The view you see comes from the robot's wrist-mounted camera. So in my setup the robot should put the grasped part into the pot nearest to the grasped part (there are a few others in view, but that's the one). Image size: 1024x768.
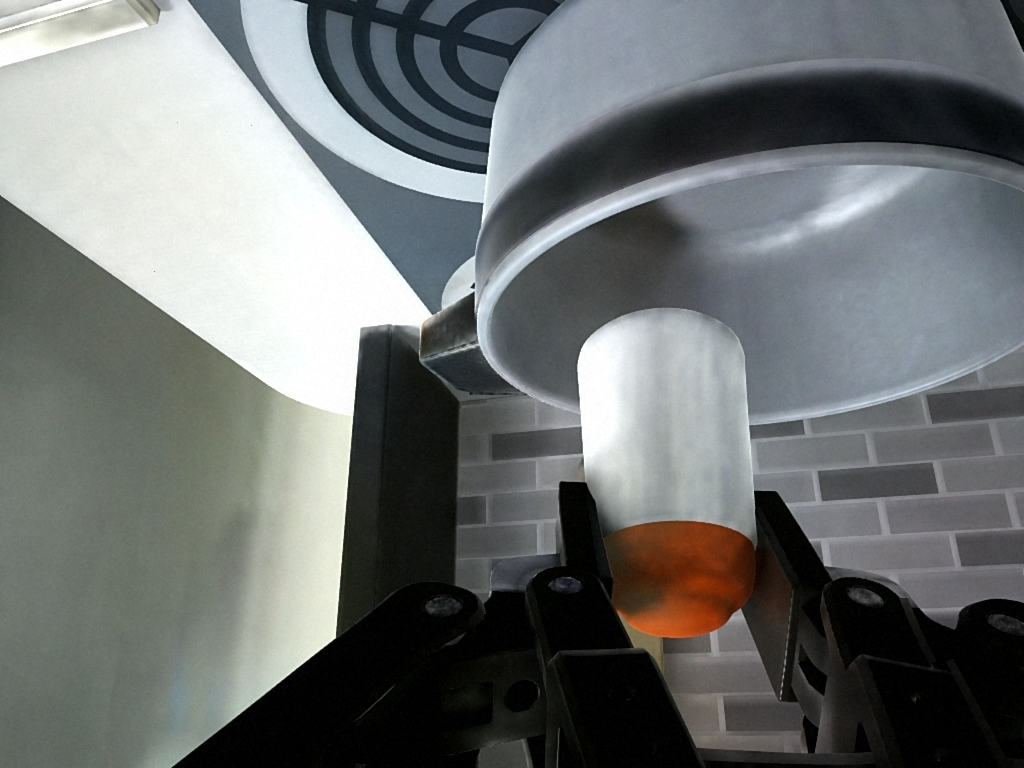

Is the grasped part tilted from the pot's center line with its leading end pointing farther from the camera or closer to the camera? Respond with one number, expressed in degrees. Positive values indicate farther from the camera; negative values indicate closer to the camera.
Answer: 12
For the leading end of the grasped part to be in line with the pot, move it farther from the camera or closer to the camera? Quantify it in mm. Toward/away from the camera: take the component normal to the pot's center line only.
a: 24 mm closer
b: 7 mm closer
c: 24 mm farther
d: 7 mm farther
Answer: d
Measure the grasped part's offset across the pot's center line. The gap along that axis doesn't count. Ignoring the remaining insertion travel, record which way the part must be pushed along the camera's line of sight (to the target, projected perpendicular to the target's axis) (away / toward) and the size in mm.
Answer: Away, 7 mm
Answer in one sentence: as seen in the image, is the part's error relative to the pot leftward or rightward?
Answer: Its error is leftward.
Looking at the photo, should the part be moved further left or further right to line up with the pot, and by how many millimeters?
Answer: Further right, 22 mm
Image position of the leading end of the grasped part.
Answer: [659, 352]
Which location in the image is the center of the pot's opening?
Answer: [760, 334]
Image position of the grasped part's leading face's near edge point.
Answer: [649, 303]
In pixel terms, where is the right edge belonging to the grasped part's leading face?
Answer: [738, 343]
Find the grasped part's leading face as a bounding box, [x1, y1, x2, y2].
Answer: [581, 302, 738, 395]
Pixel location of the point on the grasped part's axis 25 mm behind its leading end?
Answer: [665, 454]
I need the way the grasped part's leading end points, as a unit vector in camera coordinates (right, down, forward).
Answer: [0.04, -0.83, 0.56]
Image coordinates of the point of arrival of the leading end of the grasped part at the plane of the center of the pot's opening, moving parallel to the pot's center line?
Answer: [657, 332]
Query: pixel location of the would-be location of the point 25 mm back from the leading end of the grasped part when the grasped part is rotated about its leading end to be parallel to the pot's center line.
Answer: [667, 464]
